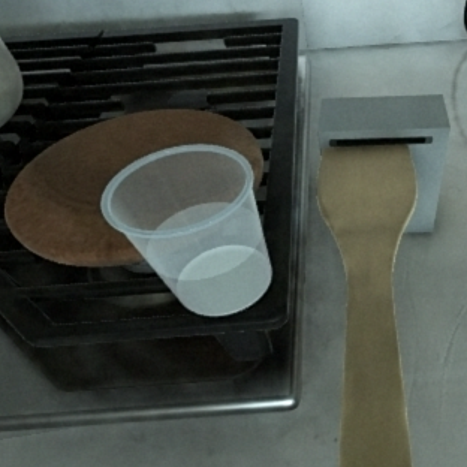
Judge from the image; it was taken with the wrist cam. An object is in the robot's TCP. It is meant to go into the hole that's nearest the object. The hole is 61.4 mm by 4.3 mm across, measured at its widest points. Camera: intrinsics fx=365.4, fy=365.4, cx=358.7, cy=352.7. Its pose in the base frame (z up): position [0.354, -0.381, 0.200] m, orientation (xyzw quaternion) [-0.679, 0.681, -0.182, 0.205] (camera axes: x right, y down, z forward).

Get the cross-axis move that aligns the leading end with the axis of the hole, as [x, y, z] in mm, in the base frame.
[0.0, -10.6, 3.2]
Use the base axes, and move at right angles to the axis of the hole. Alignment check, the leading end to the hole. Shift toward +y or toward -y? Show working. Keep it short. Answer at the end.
Move to the right ≈ 10.7 mm, along [0.00, -1.00, 0.03]
Move away from the viewer ≈ -2.9 mm, along [0.00, -0.03, -1.00]
y: 10.7 × -1.0 + -2.9 × -0.03 = -10.6 mm
Final answer: -y
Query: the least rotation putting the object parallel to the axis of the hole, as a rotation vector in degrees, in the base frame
[0, -4, -1]
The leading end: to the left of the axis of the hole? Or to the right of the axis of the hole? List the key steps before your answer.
Leading end at [365, 147], hole at [380, 141]
Gap along the axis ≈ 0.6 mm
Pushed straight in, it lands at [365, 146]
Its miss has a component of 15.5 px to the left
Scale that way ≈ 1.46 px/mm
Offset = 15.5 / 1.46 = 10.6 mm
Final answer: left
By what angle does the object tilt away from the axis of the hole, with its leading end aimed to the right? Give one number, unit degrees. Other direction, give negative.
-1
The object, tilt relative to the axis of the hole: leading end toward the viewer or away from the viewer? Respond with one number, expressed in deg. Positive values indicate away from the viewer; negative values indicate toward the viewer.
4
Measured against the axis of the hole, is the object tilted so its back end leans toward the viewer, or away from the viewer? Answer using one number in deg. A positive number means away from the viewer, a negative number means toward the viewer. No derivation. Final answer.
-4
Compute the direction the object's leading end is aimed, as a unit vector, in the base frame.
[1.00, 0.02, -0.08]
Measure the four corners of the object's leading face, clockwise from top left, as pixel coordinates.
[325, 146], [405, 143], [404, 147], [325, 151]
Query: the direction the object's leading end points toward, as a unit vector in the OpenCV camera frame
[-0.01, -0.81, 0.59]
